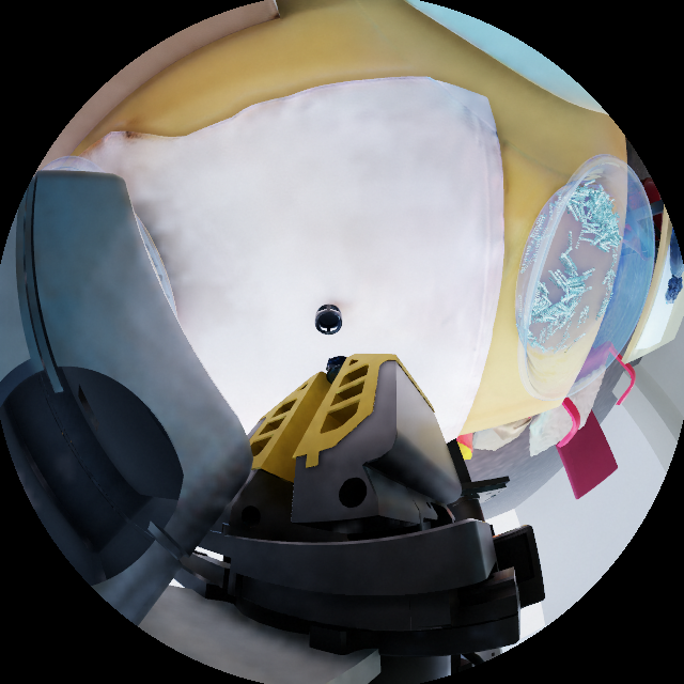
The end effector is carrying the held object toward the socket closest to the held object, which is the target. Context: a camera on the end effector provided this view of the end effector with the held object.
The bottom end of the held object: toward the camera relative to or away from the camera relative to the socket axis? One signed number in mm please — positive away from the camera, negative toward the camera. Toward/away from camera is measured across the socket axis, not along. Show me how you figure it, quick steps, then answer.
Leading end at (340, 365), socket at (328, 323)
Gap along the axis ≈ 34.0 mm
Pushed straight in, it lands at (339, 328)
Its miss has a component of 5.2 px away from the camera
Scale that way ≈ 1.48 px/mm
Offset = 5.2 / 1.48 = 3.5 mm
=> 3.5

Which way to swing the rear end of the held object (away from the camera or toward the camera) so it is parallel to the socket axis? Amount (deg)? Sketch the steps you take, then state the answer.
If it were straight, the held object would be seen about 39° from end-on
It's seen about 45° from end-on
Its rear end leans 45 - 39 = 6° away from the camera, so its leading end points toward the camera
=> 6° toward

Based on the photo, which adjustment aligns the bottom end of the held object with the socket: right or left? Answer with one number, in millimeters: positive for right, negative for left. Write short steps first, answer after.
Leading end at (340, 365), socket at (328, 323)
Gap along the axis ≈ 34.0 mm
Pushed straight in, it lands at (339, 328)
Its miss has a component of 11.1 px right
Scale that way ≈ 1.71 px/mm
Offset = 11.1 / 1.71 = 6.5 mm
=> -6.5
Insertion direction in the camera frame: [-0.02, -0.55, 0.83]
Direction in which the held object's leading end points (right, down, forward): [0.00, -0.63, 0.78]
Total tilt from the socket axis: 5°
